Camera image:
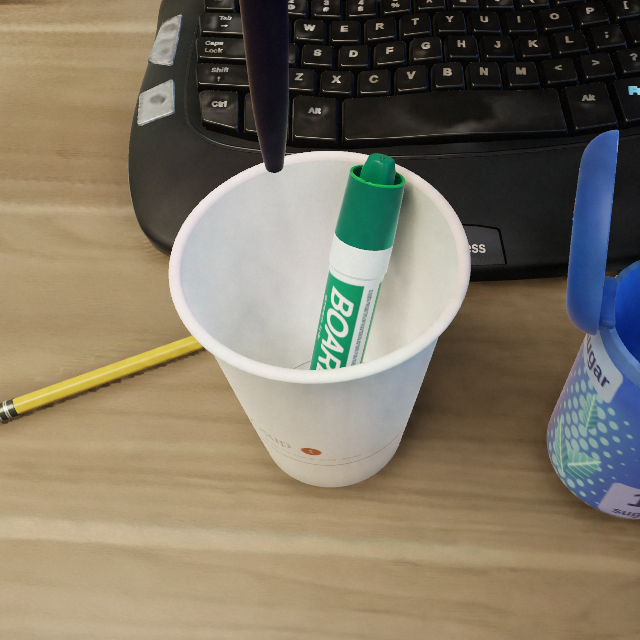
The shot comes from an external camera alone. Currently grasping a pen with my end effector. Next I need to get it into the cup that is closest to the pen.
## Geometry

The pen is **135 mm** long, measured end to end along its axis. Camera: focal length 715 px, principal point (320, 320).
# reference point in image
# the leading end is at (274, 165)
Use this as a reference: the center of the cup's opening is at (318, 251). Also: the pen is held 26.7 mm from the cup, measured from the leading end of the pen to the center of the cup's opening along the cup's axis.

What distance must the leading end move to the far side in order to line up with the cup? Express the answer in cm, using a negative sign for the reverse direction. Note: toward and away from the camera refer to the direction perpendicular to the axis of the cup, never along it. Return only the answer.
-0.89
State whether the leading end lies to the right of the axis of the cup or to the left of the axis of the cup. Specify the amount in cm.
Left, 0.99 cm
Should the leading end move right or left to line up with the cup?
Right
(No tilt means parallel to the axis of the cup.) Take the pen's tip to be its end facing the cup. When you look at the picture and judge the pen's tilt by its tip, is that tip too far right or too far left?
The tip is too far left.
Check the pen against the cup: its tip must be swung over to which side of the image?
Right
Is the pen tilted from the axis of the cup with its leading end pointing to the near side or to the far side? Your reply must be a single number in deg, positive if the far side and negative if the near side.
7
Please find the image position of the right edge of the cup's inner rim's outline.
(457, 235)
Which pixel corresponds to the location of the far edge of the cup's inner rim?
(306, 158)
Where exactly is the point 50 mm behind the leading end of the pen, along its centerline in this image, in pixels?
(264, 5)
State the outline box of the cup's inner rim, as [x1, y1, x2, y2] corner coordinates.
[180, 157, 460, 368]
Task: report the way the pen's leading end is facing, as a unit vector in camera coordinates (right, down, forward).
[-0.01, 0.50, 0.87]
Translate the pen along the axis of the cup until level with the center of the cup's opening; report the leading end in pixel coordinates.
(283, 233)
